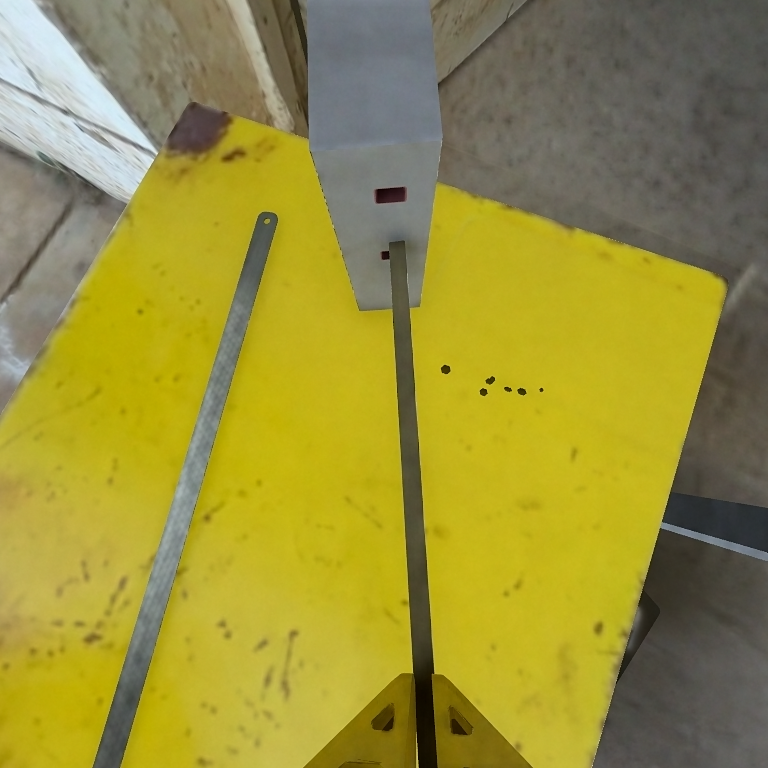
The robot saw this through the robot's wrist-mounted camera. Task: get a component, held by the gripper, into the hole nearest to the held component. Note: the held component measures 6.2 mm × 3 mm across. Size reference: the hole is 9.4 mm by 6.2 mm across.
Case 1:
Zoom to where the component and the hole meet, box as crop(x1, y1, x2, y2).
crop(330, 160, 480, 310)
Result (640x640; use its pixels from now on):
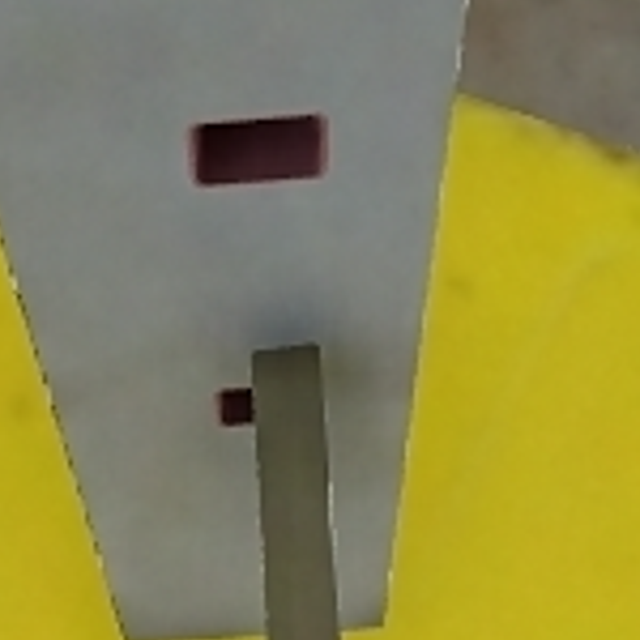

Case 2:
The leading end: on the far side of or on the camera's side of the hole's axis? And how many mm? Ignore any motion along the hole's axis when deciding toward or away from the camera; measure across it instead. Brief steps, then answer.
Leading end at (285, 354), hole at (269, 405)
Gap along the axis ≈ 1.1 mm
Pushed straight in, it lands at (285, 343)
Its miss has a component of 60.2 px towards the camera
Scale that way ≈ 6.2 px/mm
Offset = 60.2 / 6.2 = 9.7 mm
=> 9.7 mm to the camera's side

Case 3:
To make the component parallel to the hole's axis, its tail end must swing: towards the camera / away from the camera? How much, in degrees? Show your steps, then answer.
Leading end at (285, 354)
20 mm back along its center line: (299, 563)
If it were straight, that would be at (299, 565)
The difference has a component of 1.5 px towards the camera
At about 5.15 px/mm, that's 1.5 / 5.15 = 0.3 mm
Its tail end leans asin(0.3 / 20) = 1° that way, so its leading end points away from the camera
=> 1° away
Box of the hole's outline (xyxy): [218, 383, 318, 426]
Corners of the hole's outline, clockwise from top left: (218, 390), (318, 383), (318, 419), (221, 426)
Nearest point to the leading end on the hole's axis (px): (269, 415)
